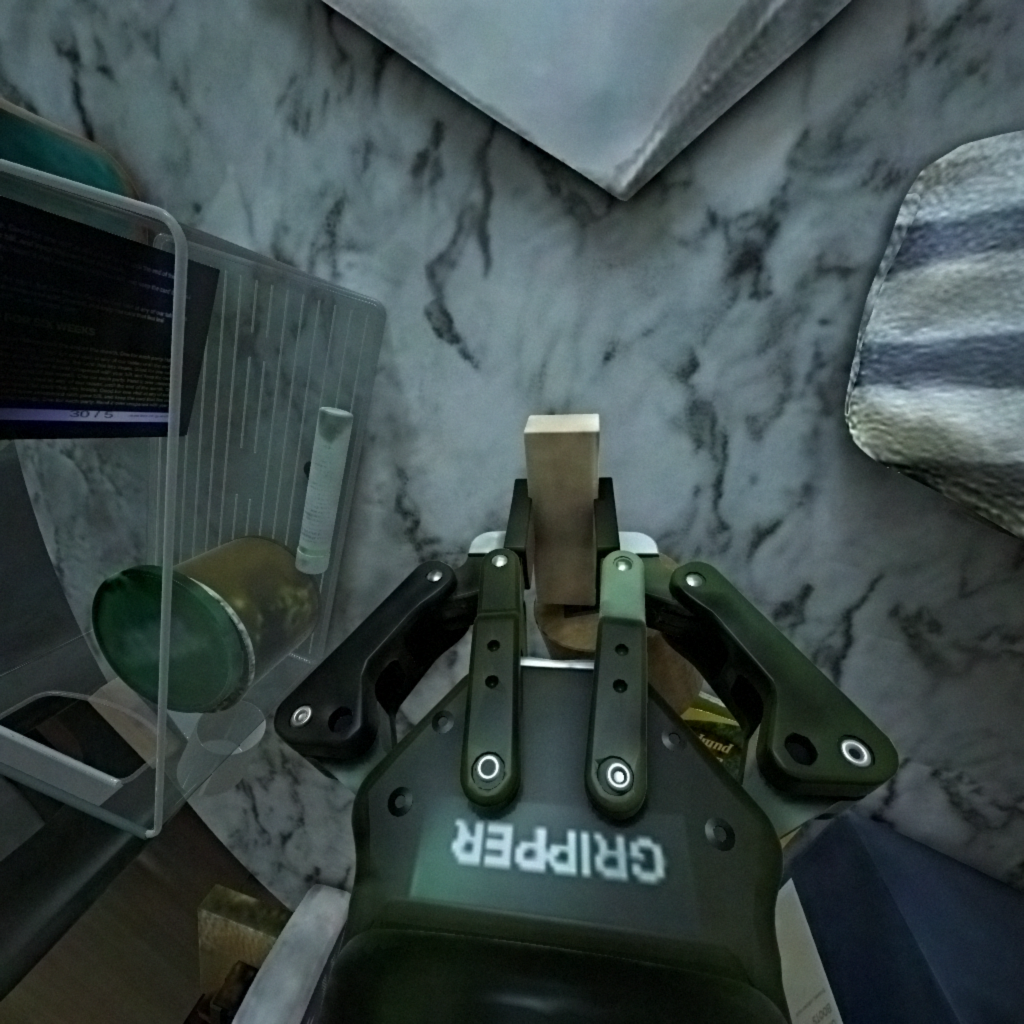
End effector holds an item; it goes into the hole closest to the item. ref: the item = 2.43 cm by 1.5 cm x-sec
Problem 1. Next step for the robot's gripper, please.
Tilt the item's rear end 14 deg left and 6 deg away from the camera, pivoting on its leading end. Move the item 16.2 mm right. Then slide it straight in.
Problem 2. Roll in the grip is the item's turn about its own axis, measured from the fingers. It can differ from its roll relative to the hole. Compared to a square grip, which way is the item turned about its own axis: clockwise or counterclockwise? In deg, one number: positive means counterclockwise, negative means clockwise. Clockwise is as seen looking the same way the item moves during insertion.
-2
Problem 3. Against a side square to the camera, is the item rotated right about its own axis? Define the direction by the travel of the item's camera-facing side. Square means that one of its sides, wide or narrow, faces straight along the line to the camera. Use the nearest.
no
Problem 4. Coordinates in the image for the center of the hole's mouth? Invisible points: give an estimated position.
(606, 591)
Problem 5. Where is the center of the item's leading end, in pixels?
(566, 592)
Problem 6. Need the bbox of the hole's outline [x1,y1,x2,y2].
[572, 570, 644, 613]
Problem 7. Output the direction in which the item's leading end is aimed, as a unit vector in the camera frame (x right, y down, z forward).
[0.08, 0.84, 0.54]
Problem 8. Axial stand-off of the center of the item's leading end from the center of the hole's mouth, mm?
5.8 mm
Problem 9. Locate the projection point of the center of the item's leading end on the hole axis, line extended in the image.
(602, 580)
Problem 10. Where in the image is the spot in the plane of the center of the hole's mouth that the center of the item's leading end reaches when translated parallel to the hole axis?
(570, 602)
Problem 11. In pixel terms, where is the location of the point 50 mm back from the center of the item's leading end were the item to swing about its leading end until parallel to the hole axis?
(530, 492)
